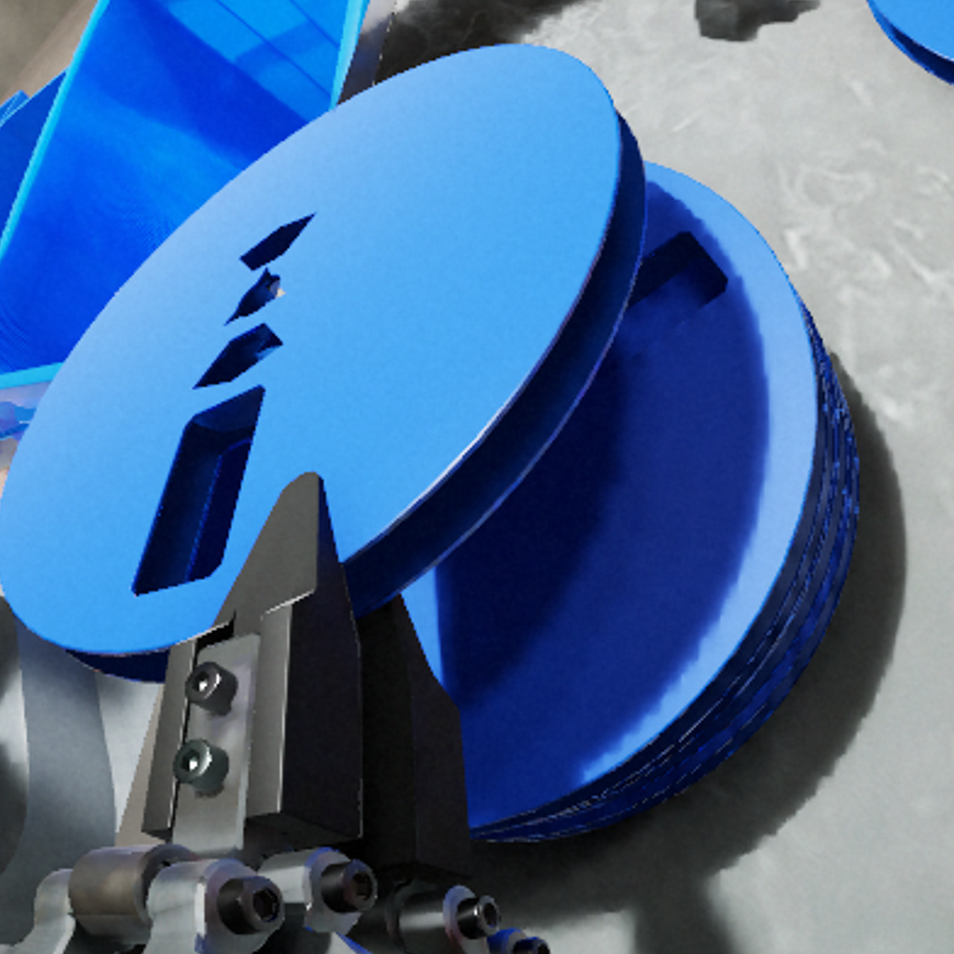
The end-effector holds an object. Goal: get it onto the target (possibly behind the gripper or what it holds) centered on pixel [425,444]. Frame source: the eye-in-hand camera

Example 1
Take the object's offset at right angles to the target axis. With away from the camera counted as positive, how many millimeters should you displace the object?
-25 mm
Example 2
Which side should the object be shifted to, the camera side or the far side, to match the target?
The camera side, 25 mm.
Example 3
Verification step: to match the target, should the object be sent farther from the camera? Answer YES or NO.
NO
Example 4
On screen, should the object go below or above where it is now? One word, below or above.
below
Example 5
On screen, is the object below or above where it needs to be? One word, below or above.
above
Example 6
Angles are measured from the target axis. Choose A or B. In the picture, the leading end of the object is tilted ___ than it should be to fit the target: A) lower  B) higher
A
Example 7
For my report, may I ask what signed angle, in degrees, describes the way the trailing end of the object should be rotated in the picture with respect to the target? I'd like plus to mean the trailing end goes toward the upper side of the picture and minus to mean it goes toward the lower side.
-5°
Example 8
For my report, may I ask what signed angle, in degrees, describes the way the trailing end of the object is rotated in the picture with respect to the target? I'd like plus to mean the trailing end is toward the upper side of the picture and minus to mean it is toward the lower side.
+5°
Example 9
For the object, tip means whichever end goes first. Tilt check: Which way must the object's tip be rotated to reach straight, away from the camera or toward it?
The tip must be rotated 7° away from the camera.
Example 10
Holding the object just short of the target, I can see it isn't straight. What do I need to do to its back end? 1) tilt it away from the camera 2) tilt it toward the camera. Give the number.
2
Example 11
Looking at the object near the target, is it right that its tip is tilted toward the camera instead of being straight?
Yes
